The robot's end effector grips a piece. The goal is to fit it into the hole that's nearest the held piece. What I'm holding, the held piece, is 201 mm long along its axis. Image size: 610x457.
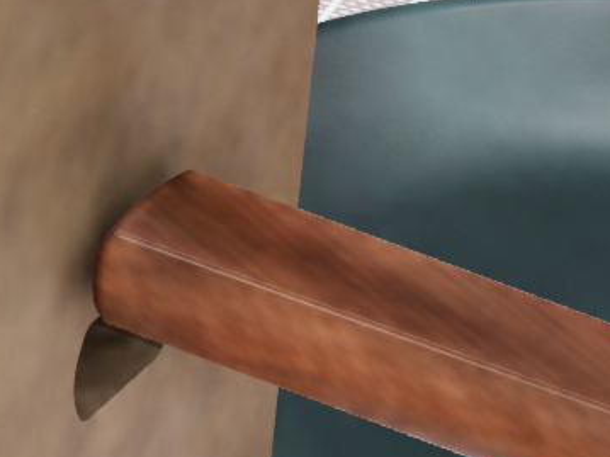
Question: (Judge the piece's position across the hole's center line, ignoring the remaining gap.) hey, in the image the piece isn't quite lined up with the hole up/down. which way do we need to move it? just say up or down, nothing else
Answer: down
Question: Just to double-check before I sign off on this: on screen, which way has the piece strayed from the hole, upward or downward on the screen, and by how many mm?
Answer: Upward, 8 mm
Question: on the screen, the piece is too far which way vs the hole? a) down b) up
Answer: b
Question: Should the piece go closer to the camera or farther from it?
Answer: Farther
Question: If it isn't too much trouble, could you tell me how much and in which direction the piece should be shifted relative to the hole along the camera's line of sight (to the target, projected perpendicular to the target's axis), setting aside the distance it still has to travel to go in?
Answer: 9 mm away from the camera
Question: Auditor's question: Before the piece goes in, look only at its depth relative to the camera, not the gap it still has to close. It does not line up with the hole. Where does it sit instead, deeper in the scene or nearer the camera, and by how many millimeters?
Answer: Nearer the camera, 9 mm
